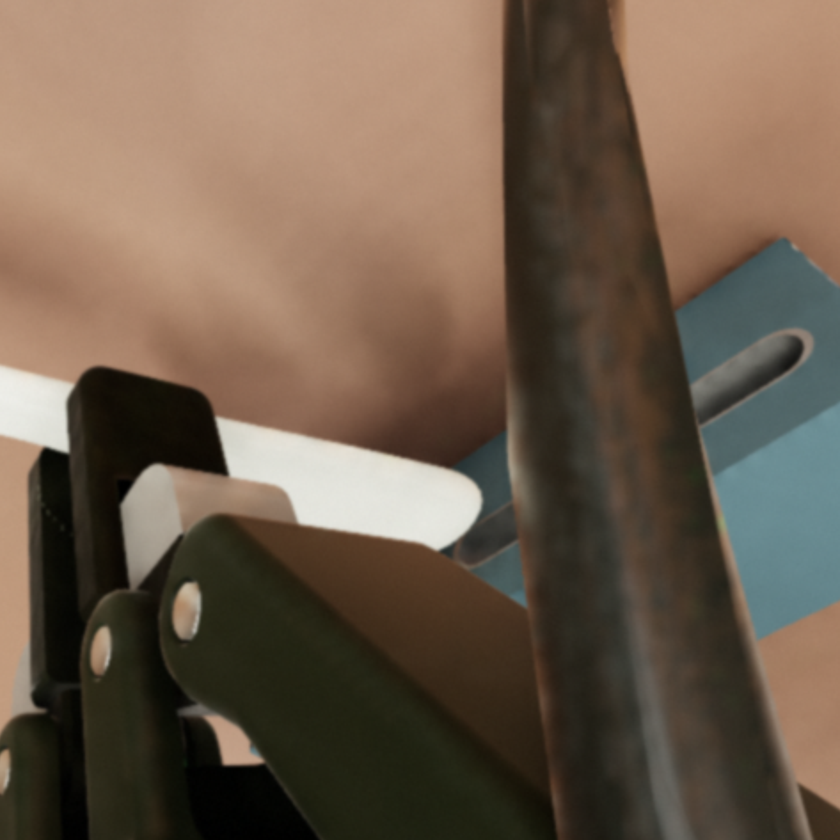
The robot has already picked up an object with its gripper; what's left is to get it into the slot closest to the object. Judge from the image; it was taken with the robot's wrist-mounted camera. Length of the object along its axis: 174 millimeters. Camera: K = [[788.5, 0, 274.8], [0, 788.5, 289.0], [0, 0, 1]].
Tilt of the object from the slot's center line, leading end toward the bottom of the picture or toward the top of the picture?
up
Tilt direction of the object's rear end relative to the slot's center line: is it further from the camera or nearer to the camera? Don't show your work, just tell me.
nearer
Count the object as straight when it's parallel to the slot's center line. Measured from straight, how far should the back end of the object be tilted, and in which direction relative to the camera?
7.8°, away from the camera
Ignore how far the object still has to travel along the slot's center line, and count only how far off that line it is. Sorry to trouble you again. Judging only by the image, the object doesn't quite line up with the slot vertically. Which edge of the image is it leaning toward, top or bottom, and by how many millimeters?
Bottom, 5.5 mm
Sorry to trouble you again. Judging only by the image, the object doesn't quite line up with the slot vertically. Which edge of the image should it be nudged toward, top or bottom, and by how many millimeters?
Top, 5.5 mm
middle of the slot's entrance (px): (507, 525)
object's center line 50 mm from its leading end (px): (250, 467)
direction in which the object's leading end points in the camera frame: [0.83, 0.33, 0.45]
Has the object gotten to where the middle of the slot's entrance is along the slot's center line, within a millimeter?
no
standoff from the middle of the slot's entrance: 8.2 mm
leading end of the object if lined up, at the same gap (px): (481, 505)
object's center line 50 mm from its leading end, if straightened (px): (277, 387)
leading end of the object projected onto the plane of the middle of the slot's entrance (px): (489, 546)
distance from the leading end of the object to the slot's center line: 5.5 mm
